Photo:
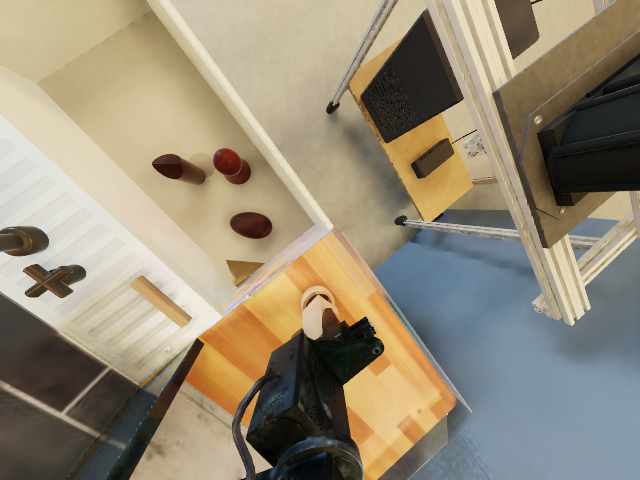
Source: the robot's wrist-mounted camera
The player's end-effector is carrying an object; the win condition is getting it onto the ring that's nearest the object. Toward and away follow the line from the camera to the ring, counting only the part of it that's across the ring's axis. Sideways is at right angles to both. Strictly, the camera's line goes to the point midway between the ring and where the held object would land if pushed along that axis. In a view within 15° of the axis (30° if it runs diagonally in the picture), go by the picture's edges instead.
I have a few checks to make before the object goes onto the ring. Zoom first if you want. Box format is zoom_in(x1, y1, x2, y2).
zoom_in(260, 250, 360, 350)
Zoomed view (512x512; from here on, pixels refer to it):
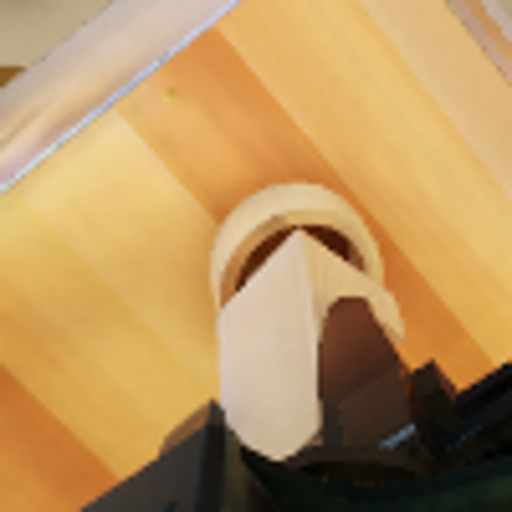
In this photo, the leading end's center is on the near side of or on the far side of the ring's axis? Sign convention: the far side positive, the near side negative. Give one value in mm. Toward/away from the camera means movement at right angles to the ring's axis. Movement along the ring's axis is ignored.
-0.3
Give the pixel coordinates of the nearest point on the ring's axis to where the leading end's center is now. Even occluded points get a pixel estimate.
(309,304)
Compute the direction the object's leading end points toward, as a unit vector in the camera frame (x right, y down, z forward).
[-0.11, -0.29, 0.95]
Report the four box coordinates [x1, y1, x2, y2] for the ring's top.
[218, 207, 383, 365]
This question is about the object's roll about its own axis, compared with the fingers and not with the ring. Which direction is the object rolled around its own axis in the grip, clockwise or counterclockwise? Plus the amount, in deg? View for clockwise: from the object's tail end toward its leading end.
counterclockwise, 13°
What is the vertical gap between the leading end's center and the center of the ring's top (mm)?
7.5 mm
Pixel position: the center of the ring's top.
(302,287)
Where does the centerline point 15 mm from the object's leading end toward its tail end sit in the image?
(313,349)
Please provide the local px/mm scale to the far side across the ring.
3.8
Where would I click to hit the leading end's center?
(306,304)
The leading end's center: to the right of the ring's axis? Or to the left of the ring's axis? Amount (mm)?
left, 0.7 mm
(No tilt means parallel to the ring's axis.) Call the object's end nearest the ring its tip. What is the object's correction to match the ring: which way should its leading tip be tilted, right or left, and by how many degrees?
Left, 8 degrees
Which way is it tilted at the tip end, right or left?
right
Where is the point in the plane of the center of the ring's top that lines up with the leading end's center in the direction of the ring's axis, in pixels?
(299,287)
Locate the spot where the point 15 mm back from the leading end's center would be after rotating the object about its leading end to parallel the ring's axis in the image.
(321,340)
